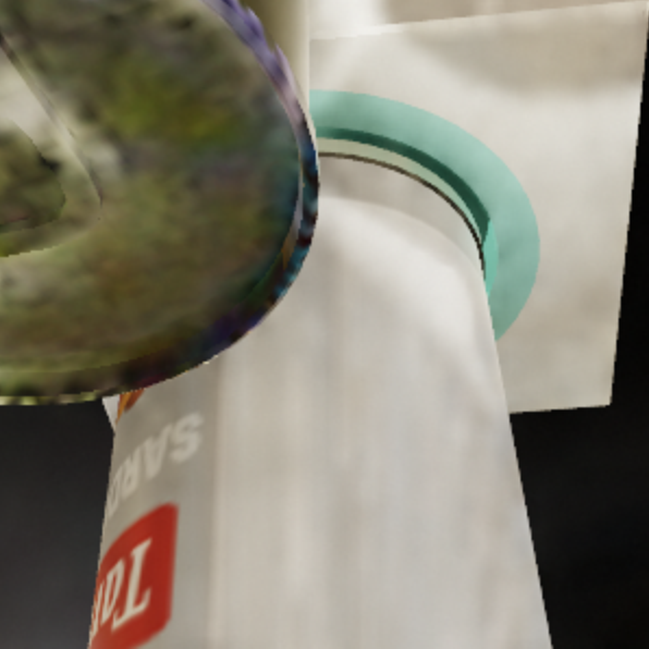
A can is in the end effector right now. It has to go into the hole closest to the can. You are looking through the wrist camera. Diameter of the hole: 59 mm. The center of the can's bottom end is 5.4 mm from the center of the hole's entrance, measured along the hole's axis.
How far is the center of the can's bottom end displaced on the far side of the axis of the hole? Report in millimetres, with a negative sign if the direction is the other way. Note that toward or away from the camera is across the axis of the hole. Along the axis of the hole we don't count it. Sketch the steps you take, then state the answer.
Leading end at [308, 271], hole at [311, 270]
Gap along the axis ≈ 5.4 mm
Pushed straight in, it lands at [307, 246]
Its miss has a component of 24.2 px toward the camera
Scale that way ≈ 4.44 px/mm
Offset = 24.2 / 4.44 = 5.5 mm
=> -5.5

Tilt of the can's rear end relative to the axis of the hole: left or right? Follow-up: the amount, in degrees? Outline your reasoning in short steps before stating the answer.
Leading end at [308, 271]
50 mm back along its center line: [317, 576]
If it were straight, that would be at [311, 575]
The difference has a component of 6.2 px right
At about 8.35 px/mm, that's 6.2 / 8.35 = 0.7 mm
Its rear end leans asin(0.7 / 50) = 1° that way, so its leading end points left
=> right, 1 degree

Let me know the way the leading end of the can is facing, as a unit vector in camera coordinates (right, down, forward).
[-0.04, -0.67, 0.74]

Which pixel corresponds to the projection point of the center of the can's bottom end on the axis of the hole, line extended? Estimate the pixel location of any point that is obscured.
[312, 296]

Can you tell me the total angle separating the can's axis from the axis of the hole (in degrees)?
1 degree
